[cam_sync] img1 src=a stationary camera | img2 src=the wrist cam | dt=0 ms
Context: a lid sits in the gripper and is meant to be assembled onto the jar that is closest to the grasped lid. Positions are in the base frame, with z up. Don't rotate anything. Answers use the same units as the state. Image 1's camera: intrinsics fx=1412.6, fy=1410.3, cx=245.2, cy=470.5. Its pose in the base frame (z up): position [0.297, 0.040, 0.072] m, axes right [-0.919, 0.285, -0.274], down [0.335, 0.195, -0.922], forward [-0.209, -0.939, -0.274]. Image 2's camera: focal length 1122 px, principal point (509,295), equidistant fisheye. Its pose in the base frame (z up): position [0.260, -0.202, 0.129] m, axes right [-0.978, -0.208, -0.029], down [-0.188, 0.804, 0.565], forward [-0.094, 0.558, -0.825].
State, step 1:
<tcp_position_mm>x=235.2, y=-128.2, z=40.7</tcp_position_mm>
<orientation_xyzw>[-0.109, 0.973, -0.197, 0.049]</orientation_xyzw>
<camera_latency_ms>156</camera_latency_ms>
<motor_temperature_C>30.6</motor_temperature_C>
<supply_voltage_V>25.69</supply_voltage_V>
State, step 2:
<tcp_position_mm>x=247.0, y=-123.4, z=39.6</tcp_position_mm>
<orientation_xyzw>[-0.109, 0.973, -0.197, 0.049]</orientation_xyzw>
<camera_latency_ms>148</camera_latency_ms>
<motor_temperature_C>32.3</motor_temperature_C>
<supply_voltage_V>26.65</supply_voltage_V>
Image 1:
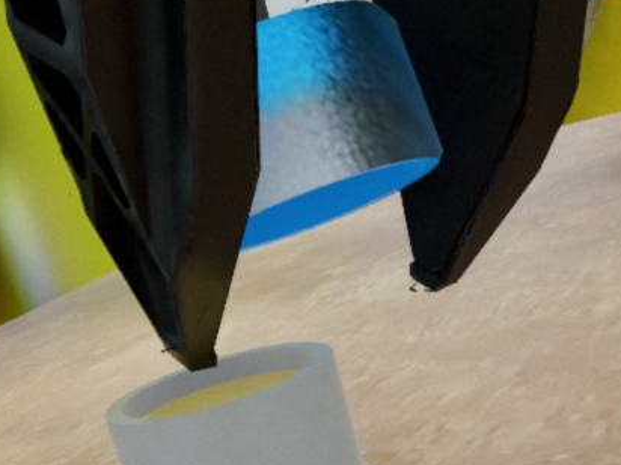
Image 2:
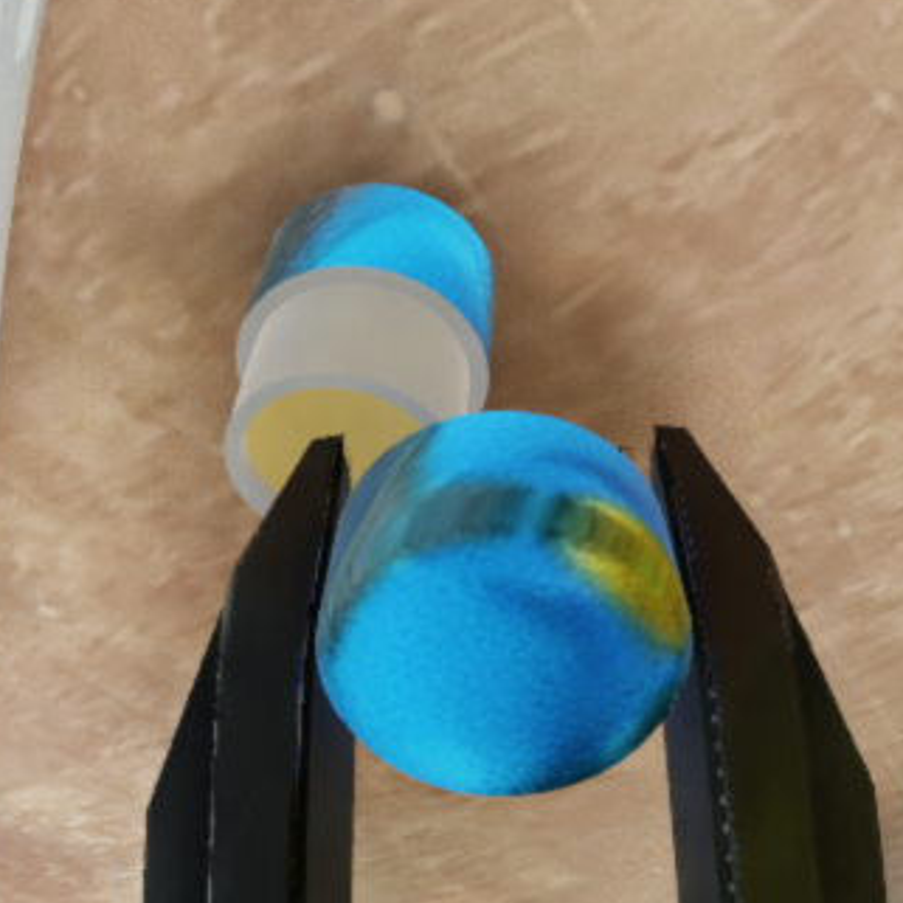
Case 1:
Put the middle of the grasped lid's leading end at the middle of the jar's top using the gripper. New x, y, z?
x=264.7, y=-117.7, z=25.3
